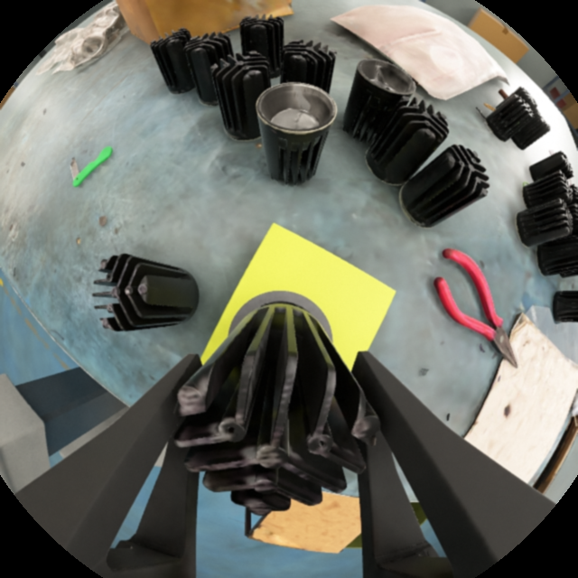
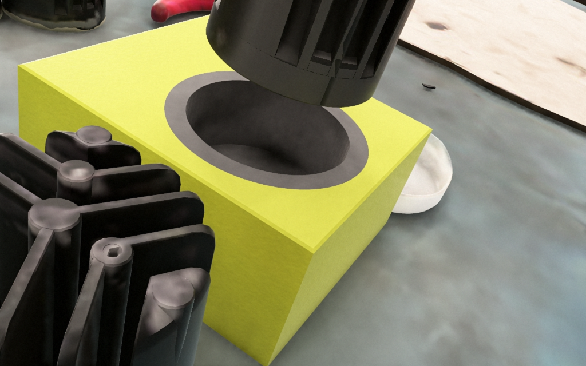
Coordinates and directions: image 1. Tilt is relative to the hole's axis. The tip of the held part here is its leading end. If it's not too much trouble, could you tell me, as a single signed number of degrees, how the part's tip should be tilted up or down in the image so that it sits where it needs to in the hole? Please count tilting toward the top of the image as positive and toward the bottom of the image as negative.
-4°
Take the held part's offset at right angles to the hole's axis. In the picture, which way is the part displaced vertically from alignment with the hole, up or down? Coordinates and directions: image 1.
Down
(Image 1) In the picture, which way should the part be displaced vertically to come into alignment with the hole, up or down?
Up
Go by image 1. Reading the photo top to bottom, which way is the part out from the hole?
Toward the bottom
